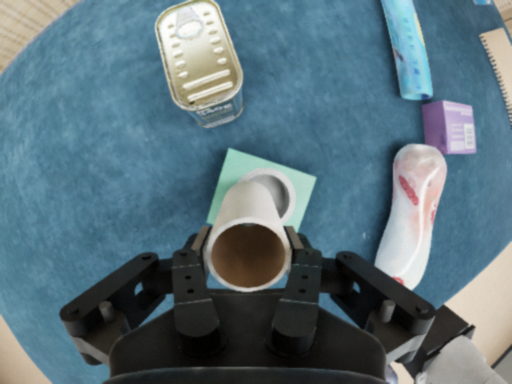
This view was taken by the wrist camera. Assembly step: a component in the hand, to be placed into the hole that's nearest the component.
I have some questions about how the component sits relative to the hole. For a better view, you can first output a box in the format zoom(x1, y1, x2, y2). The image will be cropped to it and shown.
zoom(190, 140, 340, 290)
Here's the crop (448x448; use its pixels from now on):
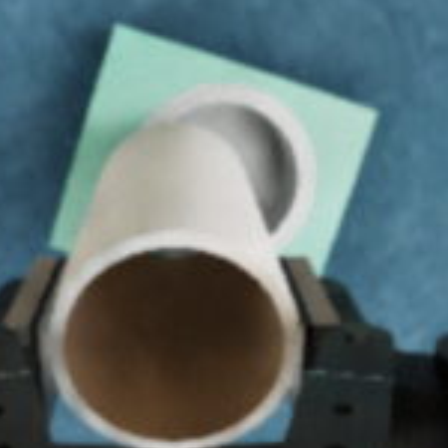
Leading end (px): (173, 196)
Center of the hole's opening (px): (222, 179)
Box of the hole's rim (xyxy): [145, 102, 297, 254]
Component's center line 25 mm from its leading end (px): (173, 223)
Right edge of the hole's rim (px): (298, 178)
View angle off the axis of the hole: 11°
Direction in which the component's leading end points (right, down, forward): [-0.03, -0.23, 0.97]
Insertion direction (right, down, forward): [-0.06, -0.14, 0.99]
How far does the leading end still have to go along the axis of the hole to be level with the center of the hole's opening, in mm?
Hard to tell when looking along the axis: probably 1 to 25 mm. A side view would settle it.
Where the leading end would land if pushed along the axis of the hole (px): (172, 192)
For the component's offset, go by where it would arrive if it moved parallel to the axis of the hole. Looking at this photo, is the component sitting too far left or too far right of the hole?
It's sitting too far left.
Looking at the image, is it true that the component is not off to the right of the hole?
Yes
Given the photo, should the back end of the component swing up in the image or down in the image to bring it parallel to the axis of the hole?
Up
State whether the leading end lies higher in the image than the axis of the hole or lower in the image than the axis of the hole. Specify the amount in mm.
4.0 mm lower
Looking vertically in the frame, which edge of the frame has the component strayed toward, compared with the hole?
The bottom edge
